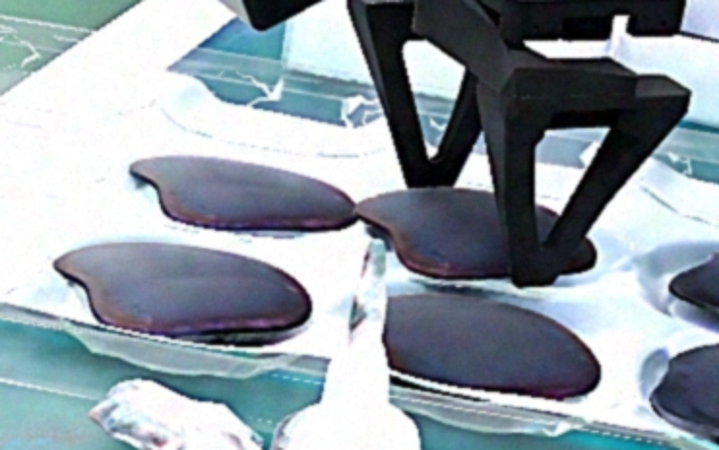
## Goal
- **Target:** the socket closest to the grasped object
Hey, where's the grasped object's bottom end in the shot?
(472,238)
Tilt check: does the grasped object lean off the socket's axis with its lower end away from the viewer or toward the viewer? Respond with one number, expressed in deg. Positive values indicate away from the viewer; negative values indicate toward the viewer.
1
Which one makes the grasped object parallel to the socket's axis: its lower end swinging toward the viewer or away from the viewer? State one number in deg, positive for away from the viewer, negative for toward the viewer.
-1
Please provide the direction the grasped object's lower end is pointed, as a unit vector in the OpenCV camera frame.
[-0.08, 0.87, 0.48]
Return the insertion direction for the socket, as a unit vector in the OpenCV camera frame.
[-0.11, 0.88, 0.46]
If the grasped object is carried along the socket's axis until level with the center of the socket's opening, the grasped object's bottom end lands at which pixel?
(469,253)
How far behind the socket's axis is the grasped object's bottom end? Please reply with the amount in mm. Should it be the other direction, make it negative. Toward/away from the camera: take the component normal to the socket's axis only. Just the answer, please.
-24.1
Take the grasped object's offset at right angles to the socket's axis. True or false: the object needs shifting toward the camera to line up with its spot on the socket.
False
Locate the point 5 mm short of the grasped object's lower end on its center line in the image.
(474,225)
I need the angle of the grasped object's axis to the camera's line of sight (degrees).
69
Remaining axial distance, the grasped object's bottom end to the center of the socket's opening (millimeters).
5.4 mm
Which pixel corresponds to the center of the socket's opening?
(503,235)
